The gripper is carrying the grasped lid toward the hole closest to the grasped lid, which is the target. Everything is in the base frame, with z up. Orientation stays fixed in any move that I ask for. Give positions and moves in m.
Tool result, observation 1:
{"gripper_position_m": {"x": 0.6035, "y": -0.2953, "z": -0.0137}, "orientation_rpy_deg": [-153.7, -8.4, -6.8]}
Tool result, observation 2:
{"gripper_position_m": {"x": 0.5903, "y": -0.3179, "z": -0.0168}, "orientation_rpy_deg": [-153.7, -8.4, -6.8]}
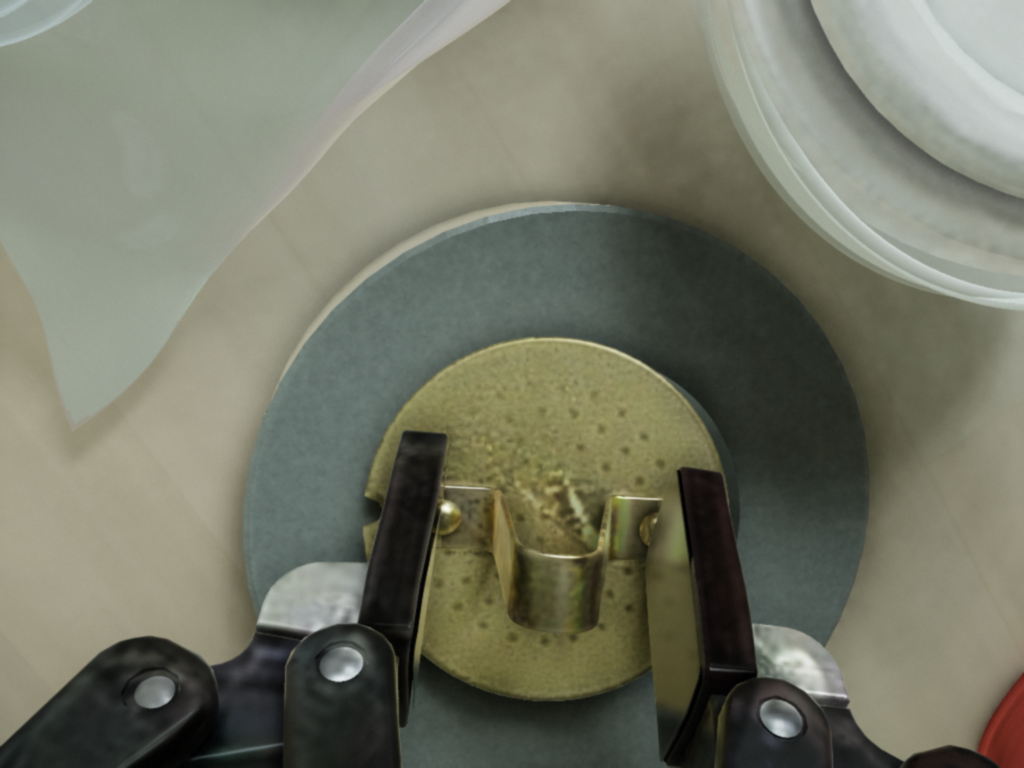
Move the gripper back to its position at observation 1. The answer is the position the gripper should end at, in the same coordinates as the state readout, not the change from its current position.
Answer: {"x": 0.6035, "y": -0.2953, "z": -0.0137}
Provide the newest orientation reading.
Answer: [-153.7, -8.4, -6.8]
